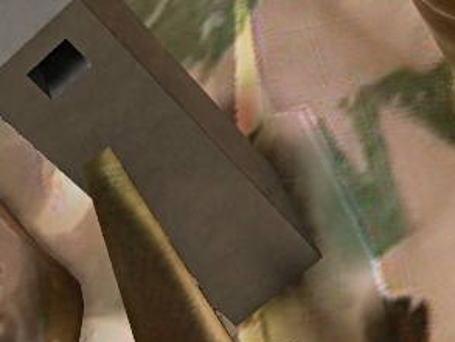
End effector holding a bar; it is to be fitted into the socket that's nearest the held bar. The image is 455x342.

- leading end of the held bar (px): x=103, y=167
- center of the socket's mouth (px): x=59, y=69
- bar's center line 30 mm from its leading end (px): x=162, y=294
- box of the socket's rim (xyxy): [25, 38, 92, 100]
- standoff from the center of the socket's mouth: 18.9 mm
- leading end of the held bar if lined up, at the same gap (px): x=89, y=140
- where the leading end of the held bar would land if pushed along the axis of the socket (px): x=72, y=96
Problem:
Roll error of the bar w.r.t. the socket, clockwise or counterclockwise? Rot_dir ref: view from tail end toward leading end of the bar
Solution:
clockwise
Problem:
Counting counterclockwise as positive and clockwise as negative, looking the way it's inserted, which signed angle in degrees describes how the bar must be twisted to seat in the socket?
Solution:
10°
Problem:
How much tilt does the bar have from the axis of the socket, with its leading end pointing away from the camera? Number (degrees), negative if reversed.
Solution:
+1
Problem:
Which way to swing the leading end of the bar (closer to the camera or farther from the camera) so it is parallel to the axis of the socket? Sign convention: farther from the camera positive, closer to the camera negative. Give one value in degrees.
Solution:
-1
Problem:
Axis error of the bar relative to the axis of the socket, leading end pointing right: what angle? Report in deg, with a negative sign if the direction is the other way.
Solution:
-1
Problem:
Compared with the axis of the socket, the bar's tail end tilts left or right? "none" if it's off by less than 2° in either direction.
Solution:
none
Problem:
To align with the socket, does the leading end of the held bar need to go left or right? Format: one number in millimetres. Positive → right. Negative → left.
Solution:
-0.3
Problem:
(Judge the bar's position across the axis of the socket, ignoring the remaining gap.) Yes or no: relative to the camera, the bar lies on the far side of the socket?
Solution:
Yes
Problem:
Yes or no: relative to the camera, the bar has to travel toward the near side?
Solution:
Yes
